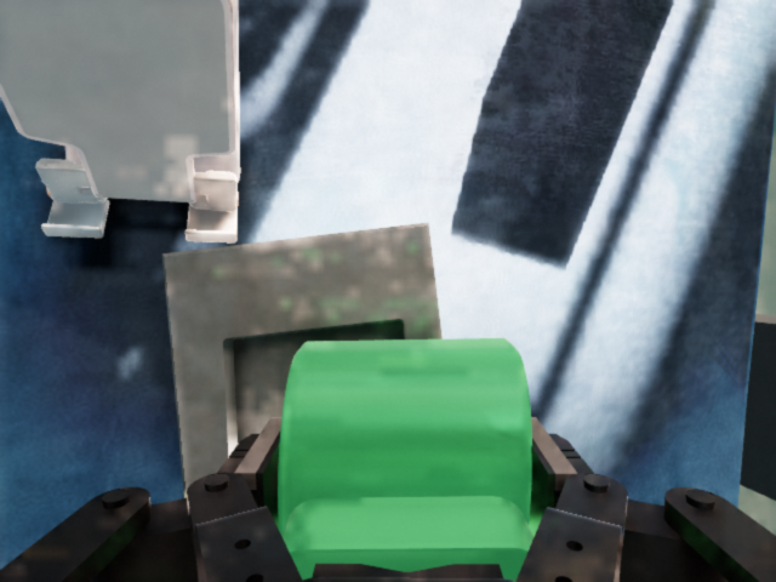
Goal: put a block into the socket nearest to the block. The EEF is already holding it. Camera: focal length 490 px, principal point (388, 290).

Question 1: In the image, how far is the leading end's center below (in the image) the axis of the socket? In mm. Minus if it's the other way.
2

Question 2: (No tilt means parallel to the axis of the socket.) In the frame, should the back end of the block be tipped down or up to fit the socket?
up

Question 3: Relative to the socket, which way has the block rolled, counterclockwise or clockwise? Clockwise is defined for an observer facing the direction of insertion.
clockwise

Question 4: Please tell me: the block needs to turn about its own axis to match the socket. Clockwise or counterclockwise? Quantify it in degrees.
5° counterclockwise

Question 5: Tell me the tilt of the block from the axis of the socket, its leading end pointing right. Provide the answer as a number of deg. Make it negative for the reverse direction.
-1

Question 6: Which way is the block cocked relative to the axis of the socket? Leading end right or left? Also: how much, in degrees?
1° left
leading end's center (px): (402, 432)
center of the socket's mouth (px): (317, 417)
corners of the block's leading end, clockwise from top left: (295, 340), (506, 336), (504, 521), (303, 523)
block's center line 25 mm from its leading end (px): (403, 468)
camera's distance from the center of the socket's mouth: 18.4 cm
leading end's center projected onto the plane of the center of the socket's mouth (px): (402, 422)
